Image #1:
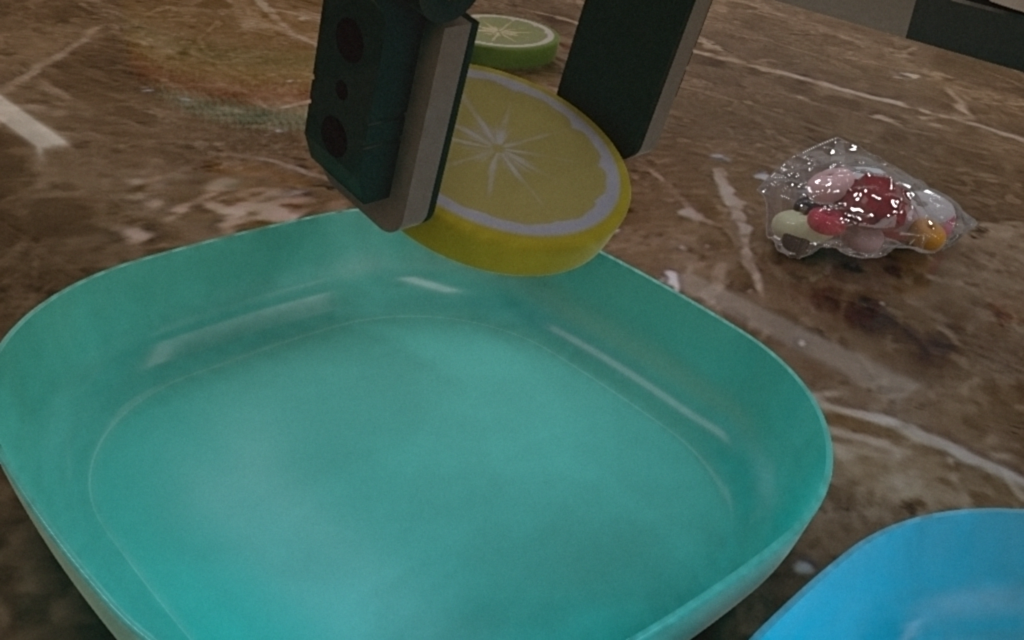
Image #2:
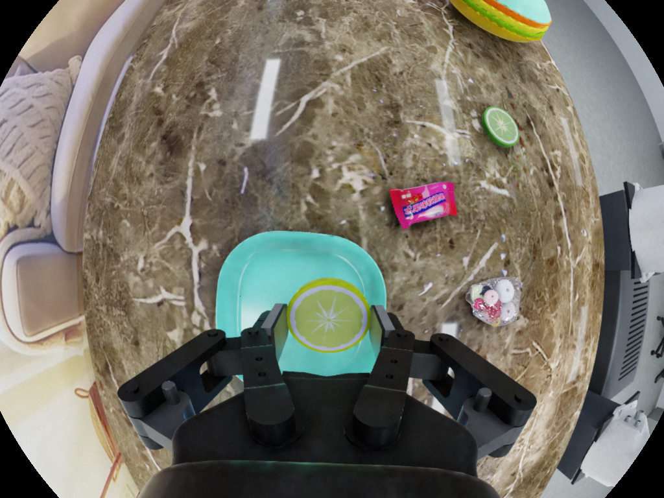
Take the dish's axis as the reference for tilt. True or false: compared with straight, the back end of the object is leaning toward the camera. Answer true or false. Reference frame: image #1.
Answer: true

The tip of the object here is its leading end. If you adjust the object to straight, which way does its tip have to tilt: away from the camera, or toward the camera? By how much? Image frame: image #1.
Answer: Toward the camera, 14 degrees

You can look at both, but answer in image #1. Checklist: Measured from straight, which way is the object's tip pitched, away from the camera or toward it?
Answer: The tip is pitched 14° away from the camera.

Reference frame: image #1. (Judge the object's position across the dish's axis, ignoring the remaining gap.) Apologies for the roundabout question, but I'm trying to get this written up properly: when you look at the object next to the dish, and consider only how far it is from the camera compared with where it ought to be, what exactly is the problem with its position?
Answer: It's too far from the camera

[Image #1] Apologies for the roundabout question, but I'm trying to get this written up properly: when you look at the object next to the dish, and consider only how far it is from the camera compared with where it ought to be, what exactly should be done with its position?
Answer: Move it closer to the camera

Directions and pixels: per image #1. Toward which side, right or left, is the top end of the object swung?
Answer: right

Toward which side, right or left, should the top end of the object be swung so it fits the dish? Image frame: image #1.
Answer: left

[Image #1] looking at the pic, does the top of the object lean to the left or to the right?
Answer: right

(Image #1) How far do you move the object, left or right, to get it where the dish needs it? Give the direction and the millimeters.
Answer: 9.3 mm left

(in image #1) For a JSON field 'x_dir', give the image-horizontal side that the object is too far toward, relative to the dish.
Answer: right
